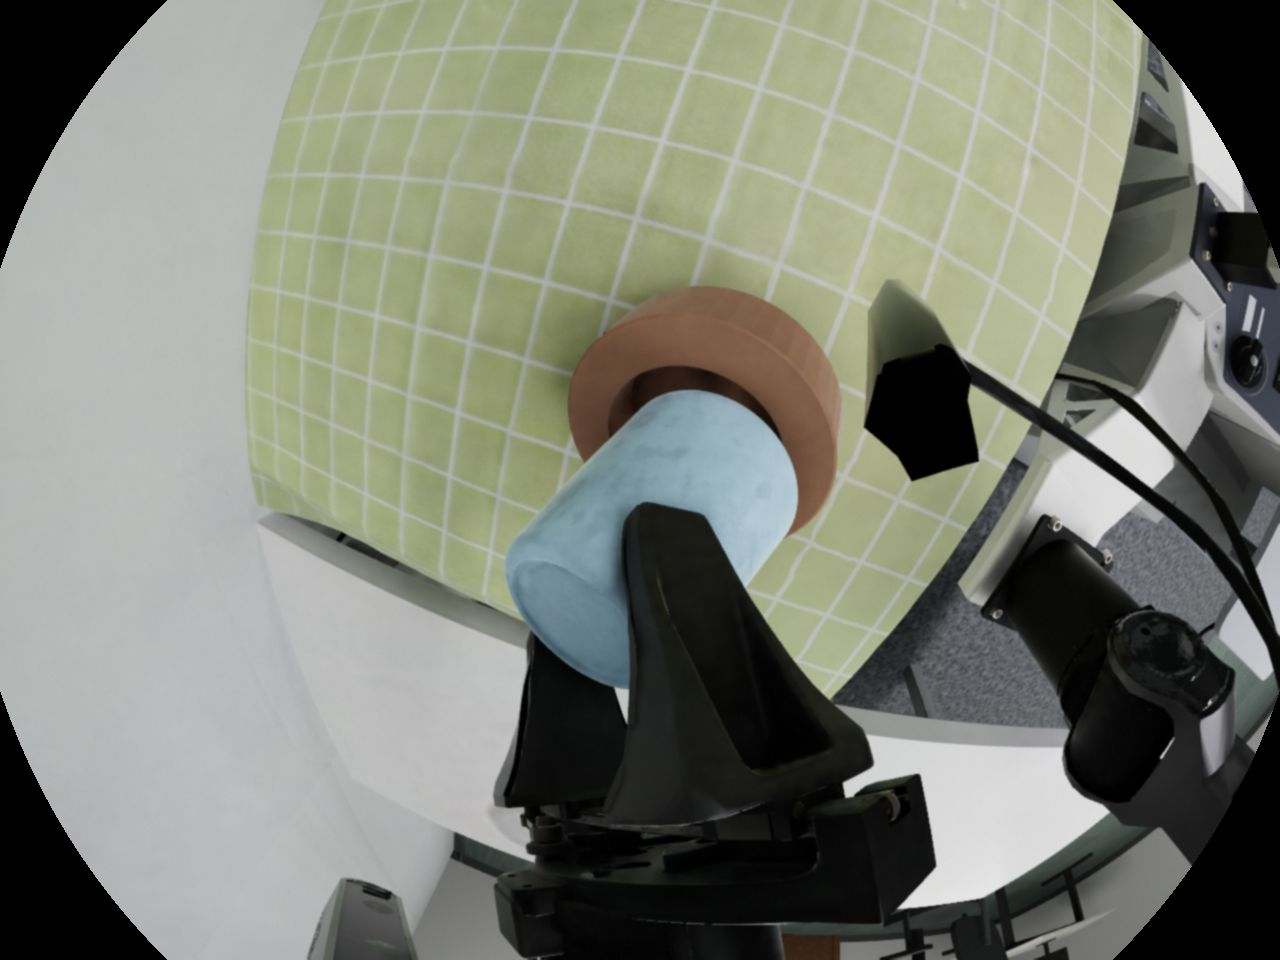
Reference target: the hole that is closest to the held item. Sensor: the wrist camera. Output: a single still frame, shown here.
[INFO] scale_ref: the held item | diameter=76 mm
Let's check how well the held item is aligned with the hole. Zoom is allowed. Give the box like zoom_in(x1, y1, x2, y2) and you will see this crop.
zoom_in(440, 170, 1020, 750)
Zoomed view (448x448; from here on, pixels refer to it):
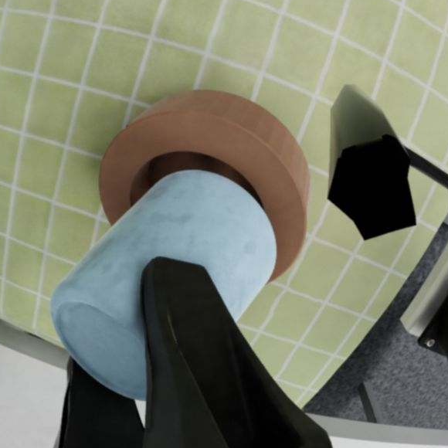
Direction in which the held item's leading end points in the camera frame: [0.53, -0.48, 0.70]
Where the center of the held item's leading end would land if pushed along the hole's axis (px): [212, 224]
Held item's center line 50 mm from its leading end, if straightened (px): [167, 316]
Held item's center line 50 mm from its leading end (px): [151, 299]
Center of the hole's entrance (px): [194, 216]
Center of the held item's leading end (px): [204, 240]
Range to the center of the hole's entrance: 19.3 cm
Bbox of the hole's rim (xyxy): [129, 151, 266, 269]
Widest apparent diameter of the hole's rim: 143 px
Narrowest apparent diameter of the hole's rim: 109 px
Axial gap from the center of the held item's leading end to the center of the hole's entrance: 13.8 mm
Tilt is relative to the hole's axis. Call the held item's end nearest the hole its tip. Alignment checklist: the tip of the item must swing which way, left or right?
left
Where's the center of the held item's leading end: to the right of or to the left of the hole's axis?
Right
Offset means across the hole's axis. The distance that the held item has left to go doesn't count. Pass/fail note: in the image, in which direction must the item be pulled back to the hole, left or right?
Left
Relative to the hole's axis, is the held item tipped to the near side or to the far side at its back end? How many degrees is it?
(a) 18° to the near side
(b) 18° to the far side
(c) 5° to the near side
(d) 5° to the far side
c
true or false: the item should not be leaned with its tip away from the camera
true
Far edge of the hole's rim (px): [173, 259]
